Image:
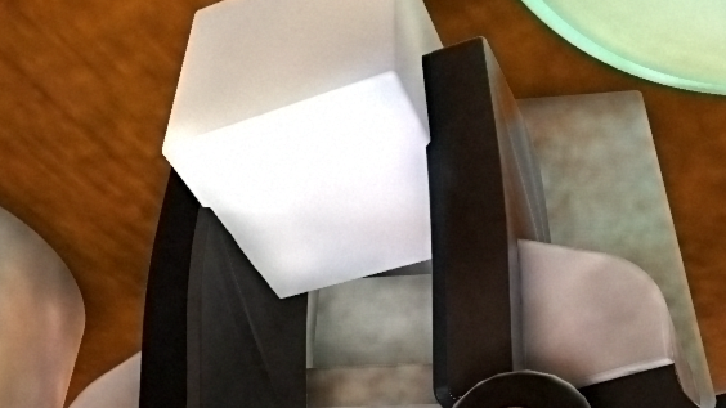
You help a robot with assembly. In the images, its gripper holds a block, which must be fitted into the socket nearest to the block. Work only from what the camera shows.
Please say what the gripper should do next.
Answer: Tilt the block's tail end 15° right and 3° toward the camera, pivoting on its leading end. Then guide it straight in.
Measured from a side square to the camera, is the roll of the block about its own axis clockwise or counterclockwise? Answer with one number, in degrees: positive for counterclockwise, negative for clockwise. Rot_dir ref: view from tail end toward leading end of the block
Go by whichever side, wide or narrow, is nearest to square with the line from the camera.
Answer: -21
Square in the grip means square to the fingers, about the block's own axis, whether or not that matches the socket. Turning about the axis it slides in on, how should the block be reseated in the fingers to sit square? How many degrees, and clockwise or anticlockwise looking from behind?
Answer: 2 degrees clockwise
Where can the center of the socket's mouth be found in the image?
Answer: (392, 282)
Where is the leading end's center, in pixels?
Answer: (374, 197)
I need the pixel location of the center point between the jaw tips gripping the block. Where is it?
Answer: (360, 147)
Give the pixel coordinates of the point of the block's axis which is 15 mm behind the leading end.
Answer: (320, 104)
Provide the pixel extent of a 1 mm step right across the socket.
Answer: 7.8
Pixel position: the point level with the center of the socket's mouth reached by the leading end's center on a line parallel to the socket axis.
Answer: (390, 284)
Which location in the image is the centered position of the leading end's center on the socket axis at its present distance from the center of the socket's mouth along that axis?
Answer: (376, 196)
